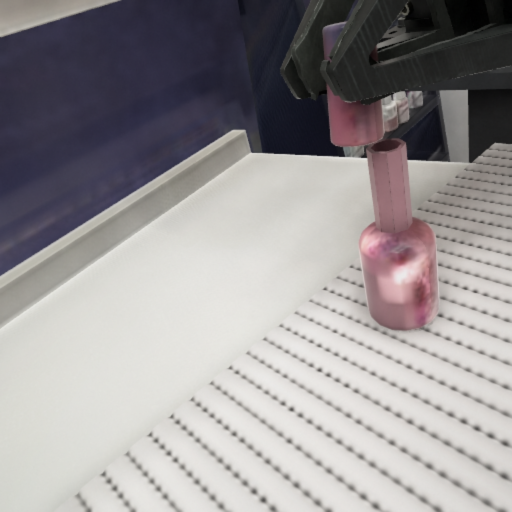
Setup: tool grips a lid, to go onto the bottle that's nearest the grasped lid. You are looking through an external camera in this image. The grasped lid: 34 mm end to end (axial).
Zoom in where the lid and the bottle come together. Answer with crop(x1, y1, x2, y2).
crop(300, 60, 460, 220)
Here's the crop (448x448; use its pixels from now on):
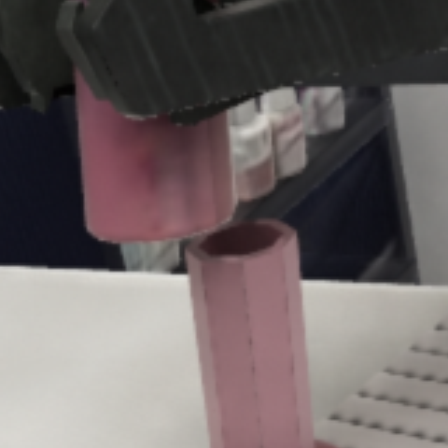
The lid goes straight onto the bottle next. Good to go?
Not yet. Swing the lid's rear end 3° left and 7° closer to the camera, pivoting on its bottom. Move the lid 8.3 mm right and 5.4 mm farther from the camera. Then guide it straight on.
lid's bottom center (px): (161, 224)
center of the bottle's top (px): (240, 240)
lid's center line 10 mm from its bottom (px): (154, 133)
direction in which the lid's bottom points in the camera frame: [0.17, 0.89, 0.43]
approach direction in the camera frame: [0.24, 0.82, 0.52]
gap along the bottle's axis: 5.5 mm
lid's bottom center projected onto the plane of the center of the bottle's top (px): (168, 270)
